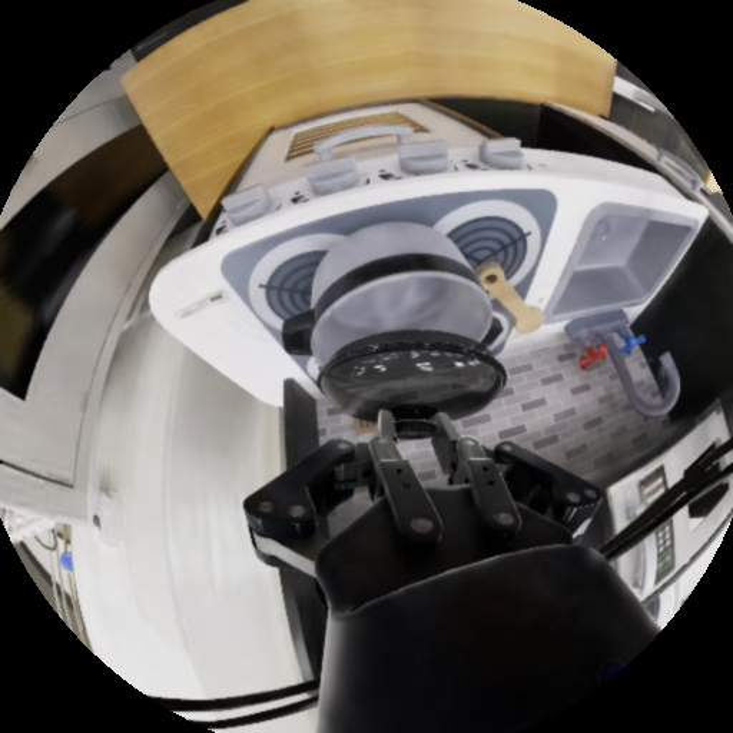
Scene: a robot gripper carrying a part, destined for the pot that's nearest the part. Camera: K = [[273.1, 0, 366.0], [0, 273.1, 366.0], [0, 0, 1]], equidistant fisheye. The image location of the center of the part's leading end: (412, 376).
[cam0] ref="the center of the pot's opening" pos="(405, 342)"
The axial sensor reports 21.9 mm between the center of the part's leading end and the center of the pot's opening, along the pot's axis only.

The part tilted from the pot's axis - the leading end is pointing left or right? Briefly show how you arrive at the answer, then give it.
Leading end at (412, 376)
30 mm back along its center line: (412, 421)
If it were straight, that would be at (422, 420)
The difference has a component of 9.7 px left
At about 1.63 px/mm, that's 9.7 / 1.63 = 6.0 mm
Its back end leans asin(6.0 / 30) = 12° that way, so its leading end points right
Final answer: right

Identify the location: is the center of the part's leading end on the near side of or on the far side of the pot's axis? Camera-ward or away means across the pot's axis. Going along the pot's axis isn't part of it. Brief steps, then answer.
Leading end at (412, 376), pot at (405, 342)
Gap along the axis ≈ 21.9 mm
Pushed straight in, it lands at (405, 348)
Its miss has a component of 4.9 px to the far side
Scale that way ≈ 0.75 px/mm
Offset = 4.9 / 0.75 = 6.5 mm
Final answer: far side

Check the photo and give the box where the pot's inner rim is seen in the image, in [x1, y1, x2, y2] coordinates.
[316, 277, 488, 382]

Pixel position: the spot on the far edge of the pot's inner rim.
(414, 377)

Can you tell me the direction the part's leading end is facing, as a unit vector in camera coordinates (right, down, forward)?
[0.05, -0.90, 0.44]
